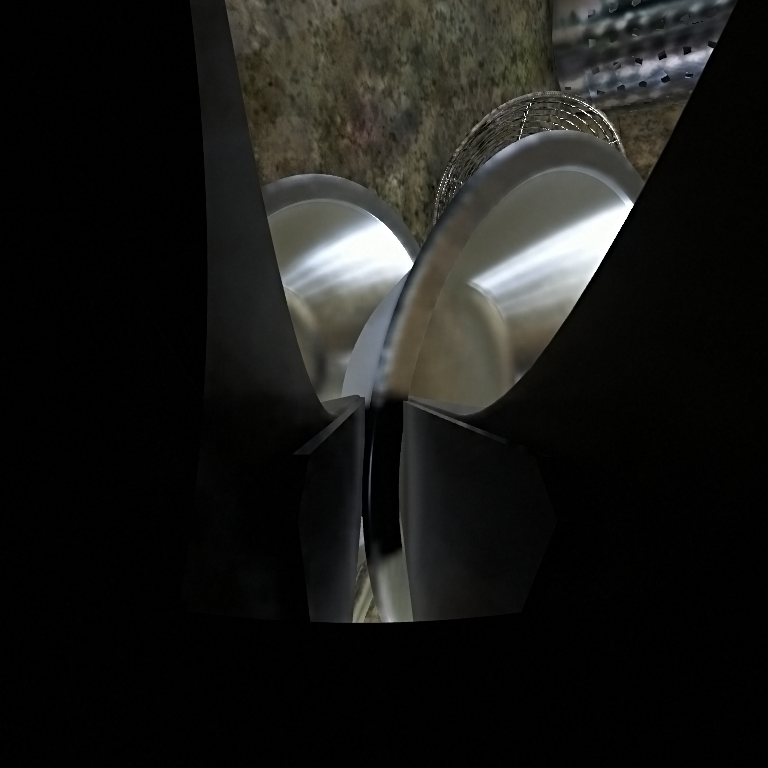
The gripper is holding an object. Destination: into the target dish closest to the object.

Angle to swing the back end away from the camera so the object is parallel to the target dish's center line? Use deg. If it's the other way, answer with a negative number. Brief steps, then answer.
If it were straight, the object would be seen about 58° from end-on
It's seen about 50° from end-on
Its back end leans 58 - 50 = 8° toward the camera, so its leading end points away from the camera
Final answer: +8
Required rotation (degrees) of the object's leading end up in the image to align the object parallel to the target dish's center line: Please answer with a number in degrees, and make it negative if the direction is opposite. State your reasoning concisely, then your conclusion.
Leading end at (430,400)
10 mm back along its center line: (455,405)
If it were straight, that would be at (458,404)
The difference has a component of 1.8 px down in the image
At about 3.34 px/mm, that's 1.8 / 3.34 = 0.5 mm
Its back end leans asin(0.5 / 10) = 3° that way, so its leading end points up in the image
Final answer: -3
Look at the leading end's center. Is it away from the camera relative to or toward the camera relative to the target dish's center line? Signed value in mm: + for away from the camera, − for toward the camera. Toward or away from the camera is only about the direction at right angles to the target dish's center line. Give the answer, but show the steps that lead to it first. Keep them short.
Leading end at (430,400), target dish at (342,387)
Gap along the axis ≈ 36.8 mm
Pushed straight in, it lands at (340,389)
Its miss has a component of 1.6 px toward the camera
Scale that way ≈ 1.86 px/mm
Offset = 1.6 / 1.86 = 0.9 mm
Final answer: -0.9
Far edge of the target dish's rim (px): (435,399)
